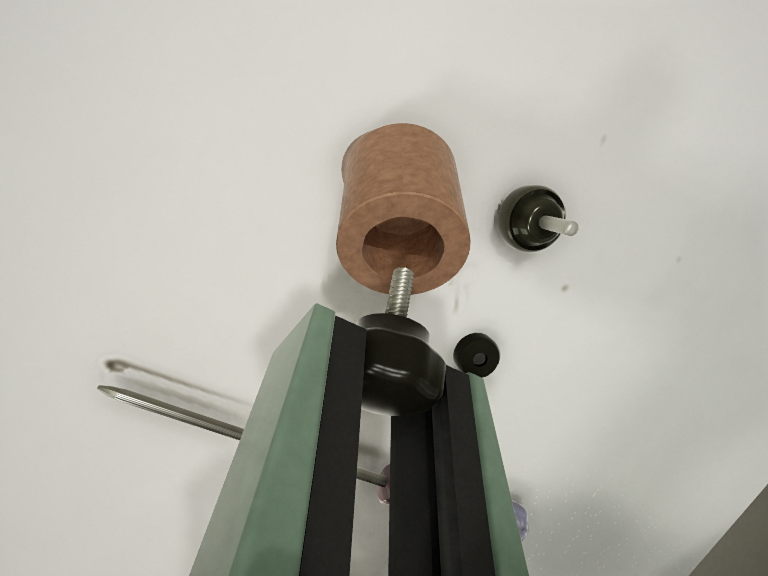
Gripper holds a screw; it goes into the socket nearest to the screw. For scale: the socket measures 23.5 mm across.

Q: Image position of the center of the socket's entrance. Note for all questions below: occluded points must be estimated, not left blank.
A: [403, 250]
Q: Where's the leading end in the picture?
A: [403, 273]
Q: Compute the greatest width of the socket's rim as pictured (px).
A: 82 px
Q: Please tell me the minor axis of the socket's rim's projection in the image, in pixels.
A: 62 px
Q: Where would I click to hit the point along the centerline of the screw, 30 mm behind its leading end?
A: [383, 382]
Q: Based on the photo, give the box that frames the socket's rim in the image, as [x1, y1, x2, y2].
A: [362, 217, 444, 279]
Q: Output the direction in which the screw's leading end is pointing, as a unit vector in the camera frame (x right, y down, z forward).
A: [0.17, -0.83, 0.53]
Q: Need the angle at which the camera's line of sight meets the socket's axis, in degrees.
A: 41 deg
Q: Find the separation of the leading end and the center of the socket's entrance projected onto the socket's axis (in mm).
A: 12.6 mm
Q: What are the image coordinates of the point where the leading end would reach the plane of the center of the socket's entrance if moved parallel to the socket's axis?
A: [402, 242]
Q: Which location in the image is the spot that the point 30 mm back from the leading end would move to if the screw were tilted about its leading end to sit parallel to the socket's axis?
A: [406, 371]
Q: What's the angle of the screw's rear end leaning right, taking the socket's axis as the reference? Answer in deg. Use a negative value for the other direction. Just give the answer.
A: -10
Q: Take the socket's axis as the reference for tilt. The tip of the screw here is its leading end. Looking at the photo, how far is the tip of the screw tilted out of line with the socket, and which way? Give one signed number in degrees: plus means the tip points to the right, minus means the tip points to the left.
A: 10°
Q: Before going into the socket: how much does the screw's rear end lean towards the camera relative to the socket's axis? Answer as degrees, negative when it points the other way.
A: -11
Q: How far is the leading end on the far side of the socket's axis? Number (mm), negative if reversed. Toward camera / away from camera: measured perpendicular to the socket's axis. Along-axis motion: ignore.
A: -2.7
